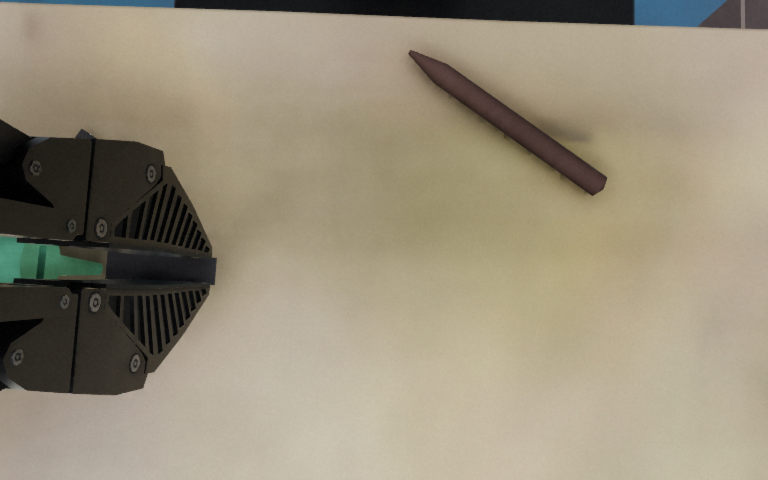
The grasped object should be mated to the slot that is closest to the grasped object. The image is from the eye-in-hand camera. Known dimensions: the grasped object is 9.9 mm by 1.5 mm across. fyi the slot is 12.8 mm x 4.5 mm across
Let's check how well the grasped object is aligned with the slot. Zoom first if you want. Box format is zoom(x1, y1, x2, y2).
zoom(0, 130, 270, 400)
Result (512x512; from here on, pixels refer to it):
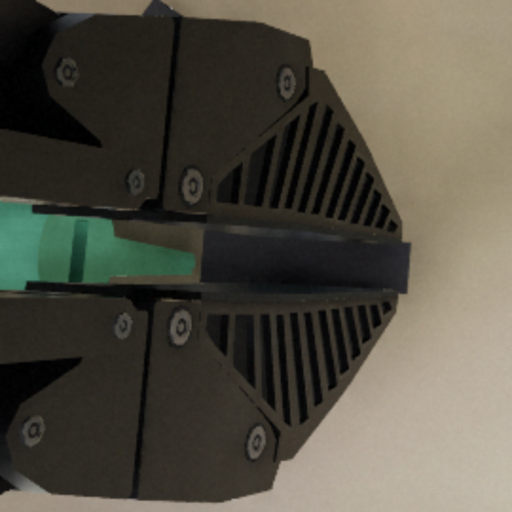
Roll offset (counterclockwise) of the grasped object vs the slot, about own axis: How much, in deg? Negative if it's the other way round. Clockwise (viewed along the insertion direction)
3
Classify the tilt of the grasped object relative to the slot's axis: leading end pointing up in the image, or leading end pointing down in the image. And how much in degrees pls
0°
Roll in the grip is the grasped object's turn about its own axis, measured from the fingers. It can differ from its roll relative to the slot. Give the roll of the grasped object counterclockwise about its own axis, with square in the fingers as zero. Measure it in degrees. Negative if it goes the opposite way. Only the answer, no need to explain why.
1
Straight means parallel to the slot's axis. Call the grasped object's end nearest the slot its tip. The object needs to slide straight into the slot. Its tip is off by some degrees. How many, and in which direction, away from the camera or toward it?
6 degrees, toward the camera.
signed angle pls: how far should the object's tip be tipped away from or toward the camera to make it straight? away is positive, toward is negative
+6°
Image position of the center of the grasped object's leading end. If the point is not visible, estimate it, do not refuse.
(203, 256)
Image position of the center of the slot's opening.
(78, 253)
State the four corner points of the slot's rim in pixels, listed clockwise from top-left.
(75, 218), (89, 220), (81, 287), (67, 287)
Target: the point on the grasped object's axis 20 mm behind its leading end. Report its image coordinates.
(312, 262)
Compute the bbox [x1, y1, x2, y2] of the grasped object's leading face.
[199, 229, 206, 282]
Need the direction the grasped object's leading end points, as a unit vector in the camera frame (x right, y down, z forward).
[-0.99, -0.06, -0.10]
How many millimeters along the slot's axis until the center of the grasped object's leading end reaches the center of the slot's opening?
23.7 mm
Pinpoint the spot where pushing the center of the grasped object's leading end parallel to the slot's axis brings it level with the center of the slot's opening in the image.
(77, 249)
